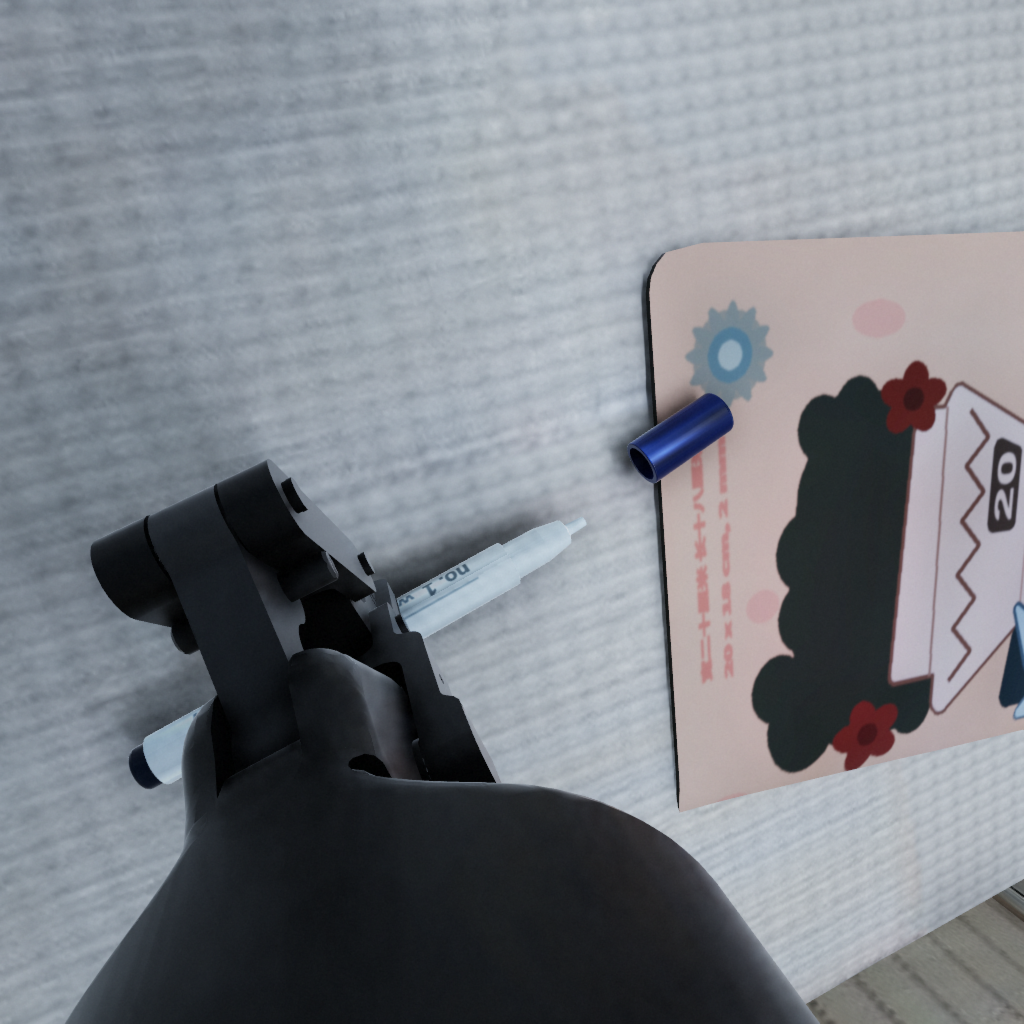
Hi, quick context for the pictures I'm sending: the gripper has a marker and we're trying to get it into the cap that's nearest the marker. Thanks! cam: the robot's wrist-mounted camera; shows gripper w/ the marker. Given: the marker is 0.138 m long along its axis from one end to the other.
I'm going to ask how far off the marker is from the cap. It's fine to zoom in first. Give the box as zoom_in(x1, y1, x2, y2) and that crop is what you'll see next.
zoom_in(490, 440, 710, 660)
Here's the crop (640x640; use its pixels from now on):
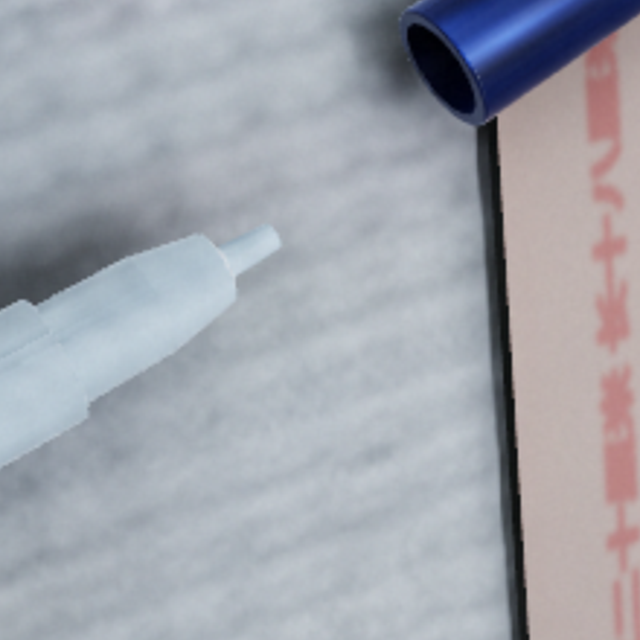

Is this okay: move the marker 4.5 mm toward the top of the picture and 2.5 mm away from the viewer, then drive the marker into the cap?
No. Tilt the marker's rear end 4.8° toward the bottom of the picture and 4.2° away from the viewer, pivoting on its leading end. Then make that move, and slide it straight in.

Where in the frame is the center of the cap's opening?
(440, 69)

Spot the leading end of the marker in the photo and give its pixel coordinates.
(273, 235)

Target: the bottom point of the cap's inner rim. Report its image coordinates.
(472, 113)

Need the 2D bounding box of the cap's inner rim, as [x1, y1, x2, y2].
[407, 23, 475, 114]

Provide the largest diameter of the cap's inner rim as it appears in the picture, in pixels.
108

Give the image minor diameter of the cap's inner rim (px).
37

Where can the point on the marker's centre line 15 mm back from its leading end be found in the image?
(150, 304)

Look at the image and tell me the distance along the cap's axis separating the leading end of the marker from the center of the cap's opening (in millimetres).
26.1

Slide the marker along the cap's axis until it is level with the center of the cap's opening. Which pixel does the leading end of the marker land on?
(472, 99)

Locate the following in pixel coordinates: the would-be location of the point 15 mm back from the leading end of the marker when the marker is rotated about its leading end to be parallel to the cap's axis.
(155, 316)

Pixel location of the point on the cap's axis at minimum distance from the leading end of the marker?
(244, 202)
